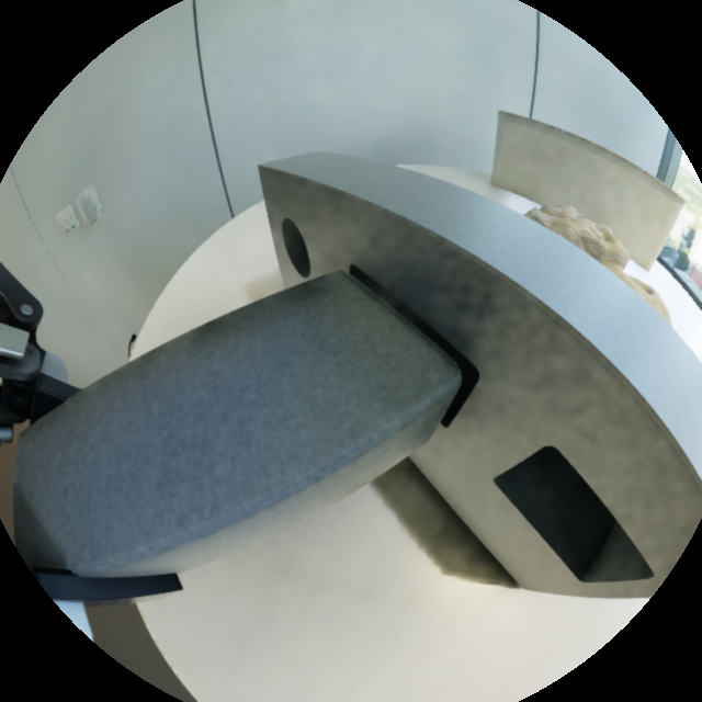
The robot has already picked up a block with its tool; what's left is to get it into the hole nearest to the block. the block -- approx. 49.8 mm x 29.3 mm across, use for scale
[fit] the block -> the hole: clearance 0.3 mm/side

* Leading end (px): [393, 347]
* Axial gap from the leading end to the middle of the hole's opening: 2.2 mm
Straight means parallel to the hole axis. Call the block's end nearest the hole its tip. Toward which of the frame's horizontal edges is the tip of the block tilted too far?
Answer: Toward the bottom edge
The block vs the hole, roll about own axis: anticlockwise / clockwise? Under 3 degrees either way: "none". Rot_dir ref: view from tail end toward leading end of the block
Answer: none
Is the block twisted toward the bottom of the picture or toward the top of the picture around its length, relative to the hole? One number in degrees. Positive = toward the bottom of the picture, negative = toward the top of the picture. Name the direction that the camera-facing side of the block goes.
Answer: -2
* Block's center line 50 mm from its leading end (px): [226, 432]
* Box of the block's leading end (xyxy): [349, 268, 468, 429]
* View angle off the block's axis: 60 degrees
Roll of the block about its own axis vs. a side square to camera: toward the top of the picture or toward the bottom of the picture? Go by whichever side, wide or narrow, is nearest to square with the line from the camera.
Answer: Up
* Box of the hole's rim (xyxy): [349, 261, 482, 429]
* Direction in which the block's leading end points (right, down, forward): [0.84, -0.41, 0.36]
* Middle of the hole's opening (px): [399, 344]
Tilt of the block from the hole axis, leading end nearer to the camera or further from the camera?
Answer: Further
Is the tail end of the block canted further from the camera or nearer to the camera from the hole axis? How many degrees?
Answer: Nearer, 2 degrees
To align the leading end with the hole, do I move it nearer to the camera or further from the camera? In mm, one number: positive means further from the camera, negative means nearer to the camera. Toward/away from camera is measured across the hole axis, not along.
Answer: 0.1
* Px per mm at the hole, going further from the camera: 1.7
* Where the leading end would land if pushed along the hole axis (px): [399, 344]
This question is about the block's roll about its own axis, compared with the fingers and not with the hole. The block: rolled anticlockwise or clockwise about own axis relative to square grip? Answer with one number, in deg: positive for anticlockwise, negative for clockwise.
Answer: 2
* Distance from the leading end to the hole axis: 0.1 mm
